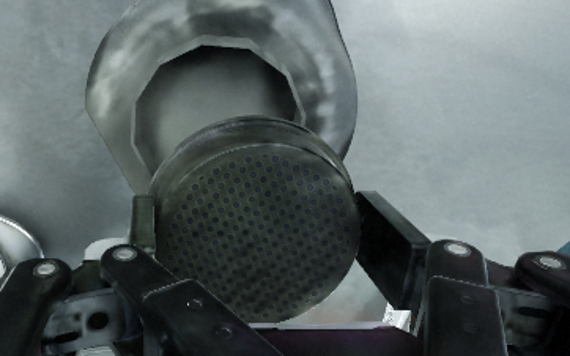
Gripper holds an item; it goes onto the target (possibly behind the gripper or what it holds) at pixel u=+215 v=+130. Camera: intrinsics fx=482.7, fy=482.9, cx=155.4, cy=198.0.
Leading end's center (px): (247, 217)
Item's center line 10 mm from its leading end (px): (252, 230)
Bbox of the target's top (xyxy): [130, 40, 305, 207]
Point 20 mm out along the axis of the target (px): (214, 149)
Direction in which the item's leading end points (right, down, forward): [-0.02, -0.40, 0.92]
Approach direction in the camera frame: [0.12, -0.43, 0.89]
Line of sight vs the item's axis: 28 deg
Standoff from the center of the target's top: 13.7 mm

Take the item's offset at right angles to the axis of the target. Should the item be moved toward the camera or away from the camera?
toward the camera

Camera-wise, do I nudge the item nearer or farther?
nearer

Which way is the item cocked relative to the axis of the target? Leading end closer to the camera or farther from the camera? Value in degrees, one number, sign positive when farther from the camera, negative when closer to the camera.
+1

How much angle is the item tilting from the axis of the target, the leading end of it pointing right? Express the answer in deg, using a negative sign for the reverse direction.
-8

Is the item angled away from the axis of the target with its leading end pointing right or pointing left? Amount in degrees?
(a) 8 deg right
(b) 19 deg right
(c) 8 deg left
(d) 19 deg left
c
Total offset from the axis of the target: 30.3 mm
